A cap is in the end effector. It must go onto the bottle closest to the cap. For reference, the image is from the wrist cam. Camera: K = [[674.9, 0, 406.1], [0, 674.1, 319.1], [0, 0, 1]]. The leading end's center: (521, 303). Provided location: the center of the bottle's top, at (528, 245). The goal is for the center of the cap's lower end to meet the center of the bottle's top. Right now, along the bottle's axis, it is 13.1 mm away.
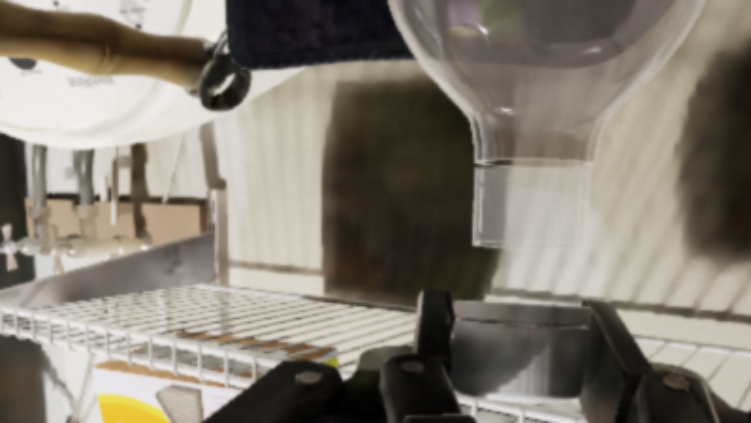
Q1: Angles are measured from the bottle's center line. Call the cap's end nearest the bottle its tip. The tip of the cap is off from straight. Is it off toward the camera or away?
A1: away
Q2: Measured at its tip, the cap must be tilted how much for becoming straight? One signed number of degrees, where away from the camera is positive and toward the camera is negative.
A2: -8.7°
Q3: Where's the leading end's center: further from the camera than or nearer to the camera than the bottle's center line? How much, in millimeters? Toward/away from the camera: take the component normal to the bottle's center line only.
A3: Unclear from this view: probably between 25.0 mm nearer and 1.0 mm further. I'd look again from closer, or from another side.
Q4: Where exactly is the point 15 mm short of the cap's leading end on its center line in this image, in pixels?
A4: (518, 369)
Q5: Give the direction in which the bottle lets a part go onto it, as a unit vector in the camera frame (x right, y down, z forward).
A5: [0.02, -0.98, -0.18]
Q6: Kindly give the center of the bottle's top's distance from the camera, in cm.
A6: 15.7 cm
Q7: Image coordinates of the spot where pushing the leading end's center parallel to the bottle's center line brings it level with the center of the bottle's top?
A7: (525, 245)
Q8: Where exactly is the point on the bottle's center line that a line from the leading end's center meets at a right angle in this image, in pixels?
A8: (525, 302)
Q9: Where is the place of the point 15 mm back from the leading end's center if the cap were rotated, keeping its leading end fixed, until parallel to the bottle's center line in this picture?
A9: (518, 367)
